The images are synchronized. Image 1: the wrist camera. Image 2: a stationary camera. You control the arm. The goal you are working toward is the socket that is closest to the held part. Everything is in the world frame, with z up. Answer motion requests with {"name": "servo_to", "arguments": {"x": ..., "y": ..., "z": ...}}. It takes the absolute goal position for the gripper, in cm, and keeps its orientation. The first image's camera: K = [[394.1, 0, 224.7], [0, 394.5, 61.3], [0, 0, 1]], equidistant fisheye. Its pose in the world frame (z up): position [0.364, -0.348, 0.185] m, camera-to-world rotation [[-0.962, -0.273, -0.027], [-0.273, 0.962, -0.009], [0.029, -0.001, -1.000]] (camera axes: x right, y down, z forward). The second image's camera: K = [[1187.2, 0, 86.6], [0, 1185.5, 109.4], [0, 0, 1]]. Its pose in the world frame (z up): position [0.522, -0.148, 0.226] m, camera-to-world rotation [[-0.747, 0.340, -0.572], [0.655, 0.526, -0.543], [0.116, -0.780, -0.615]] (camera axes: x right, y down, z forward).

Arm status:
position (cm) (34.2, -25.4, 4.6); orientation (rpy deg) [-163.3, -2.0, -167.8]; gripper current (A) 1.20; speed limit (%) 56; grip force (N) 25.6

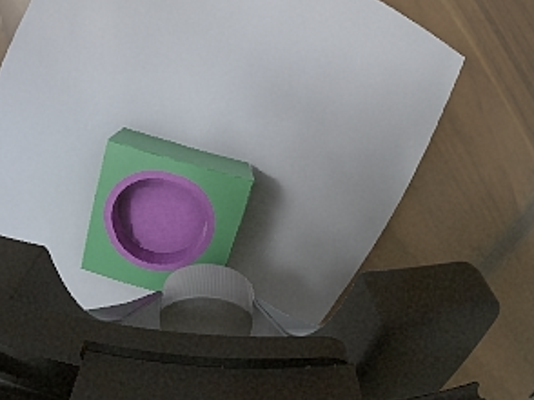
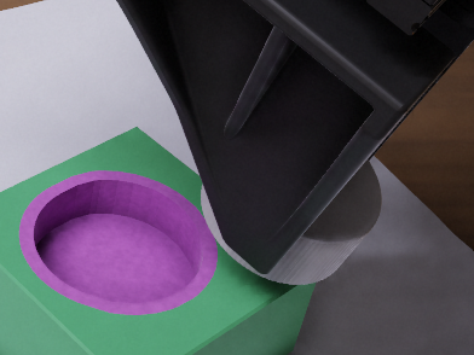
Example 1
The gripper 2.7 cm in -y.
{"name": "servo_to", "arguments": {"x": 34.2, "y": -28.1, "z": 4.6}}
